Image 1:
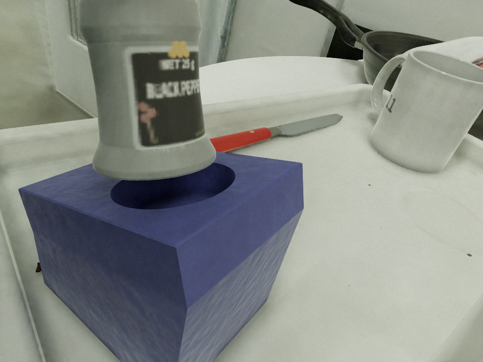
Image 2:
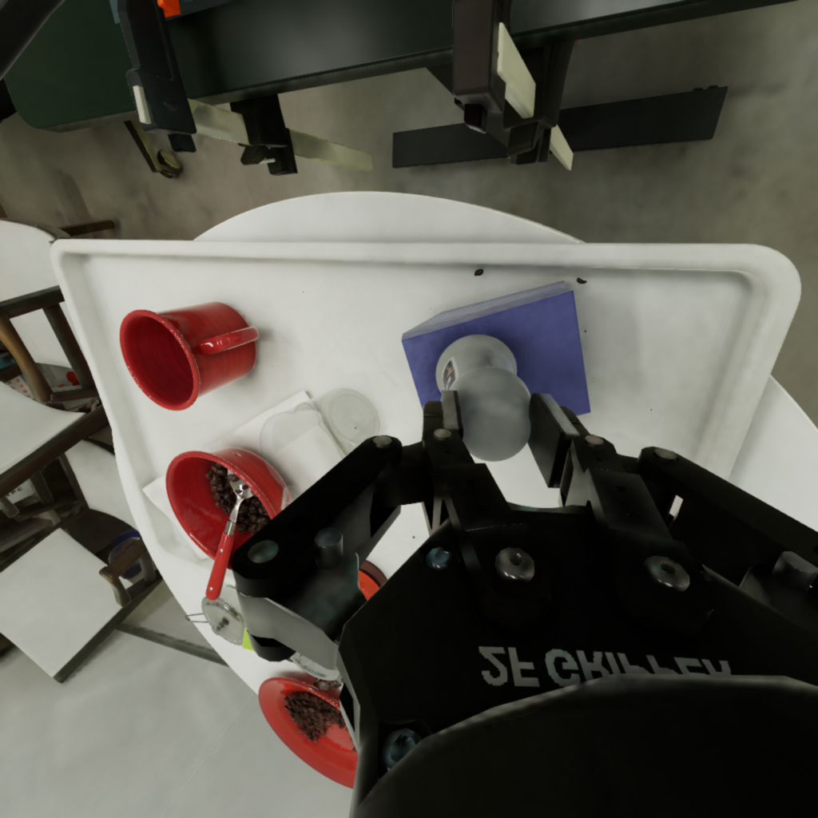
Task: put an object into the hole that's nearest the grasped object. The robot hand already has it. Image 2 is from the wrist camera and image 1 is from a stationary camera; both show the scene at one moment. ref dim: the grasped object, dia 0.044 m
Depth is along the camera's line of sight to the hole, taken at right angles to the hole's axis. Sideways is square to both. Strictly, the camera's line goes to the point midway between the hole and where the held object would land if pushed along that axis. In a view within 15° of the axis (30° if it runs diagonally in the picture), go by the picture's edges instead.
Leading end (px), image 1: (156, 161)
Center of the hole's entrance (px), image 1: (174, 181)
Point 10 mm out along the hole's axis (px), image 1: (170, 157)
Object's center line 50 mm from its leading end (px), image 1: (141, 13)
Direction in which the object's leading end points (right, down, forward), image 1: [0.02, 0.94, 0.34]
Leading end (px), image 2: (475, 373)
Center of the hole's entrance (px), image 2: (477, 379)
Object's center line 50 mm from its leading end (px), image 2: (488, 412)
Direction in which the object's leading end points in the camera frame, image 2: [0.04, -0.43, 0.90]
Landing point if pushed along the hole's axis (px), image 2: (472, 367)
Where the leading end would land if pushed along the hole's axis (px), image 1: (162, 188)
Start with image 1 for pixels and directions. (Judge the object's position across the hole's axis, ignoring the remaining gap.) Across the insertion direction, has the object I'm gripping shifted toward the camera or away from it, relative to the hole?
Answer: It has shifted toward the camera.
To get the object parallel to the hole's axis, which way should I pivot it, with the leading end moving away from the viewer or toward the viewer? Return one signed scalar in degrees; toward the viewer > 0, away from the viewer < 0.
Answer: -1
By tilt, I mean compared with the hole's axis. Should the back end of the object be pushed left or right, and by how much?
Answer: Left, 4°
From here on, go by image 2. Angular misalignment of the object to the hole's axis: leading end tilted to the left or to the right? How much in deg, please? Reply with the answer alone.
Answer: Right, 3°
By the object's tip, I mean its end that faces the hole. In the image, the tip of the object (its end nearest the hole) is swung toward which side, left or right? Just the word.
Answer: right
